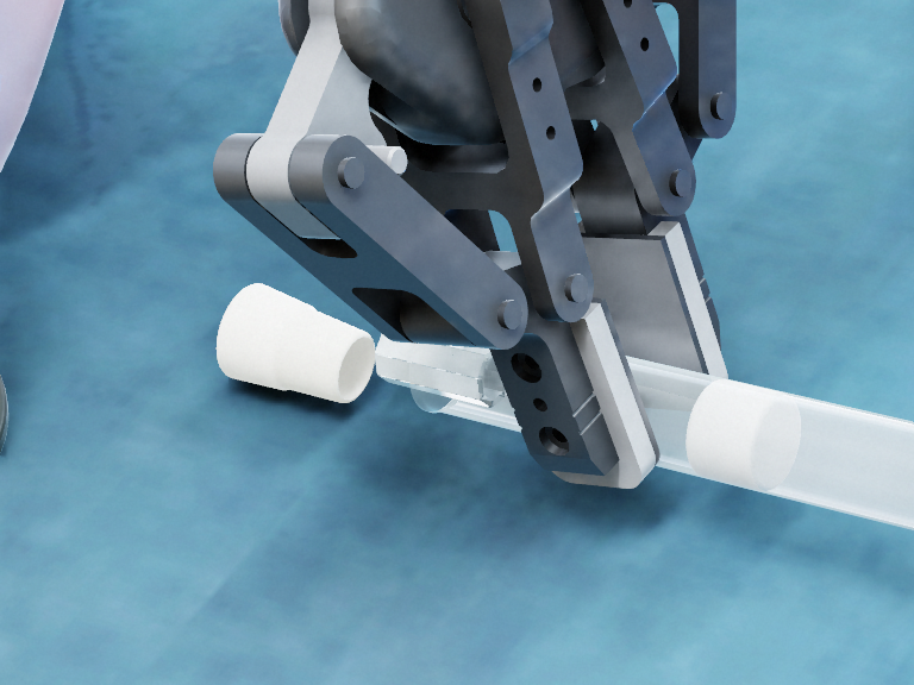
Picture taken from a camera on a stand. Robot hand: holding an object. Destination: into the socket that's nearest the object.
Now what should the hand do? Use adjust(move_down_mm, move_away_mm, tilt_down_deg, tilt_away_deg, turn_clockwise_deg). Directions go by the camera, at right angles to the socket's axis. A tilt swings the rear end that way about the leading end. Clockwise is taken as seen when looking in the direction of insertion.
adjust(5.4, -3.5, 4, 7, 0)

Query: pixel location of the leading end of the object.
[393, 351]

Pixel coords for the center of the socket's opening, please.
[356, 368]

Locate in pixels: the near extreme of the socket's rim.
[341, 363]

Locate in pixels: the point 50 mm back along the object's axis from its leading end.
[608, 403]

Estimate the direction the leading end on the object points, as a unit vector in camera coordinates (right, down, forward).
[-0.81, -0.19, 0.55]

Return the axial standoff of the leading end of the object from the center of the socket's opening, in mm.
5 mm

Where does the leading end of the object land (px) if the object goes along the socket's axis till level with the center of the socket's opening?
[373, 345]

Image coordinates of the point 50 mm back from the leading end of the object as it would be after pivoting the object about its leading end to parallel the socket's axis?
[616, 427]

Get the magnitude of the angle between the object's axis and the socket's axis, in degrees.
8°
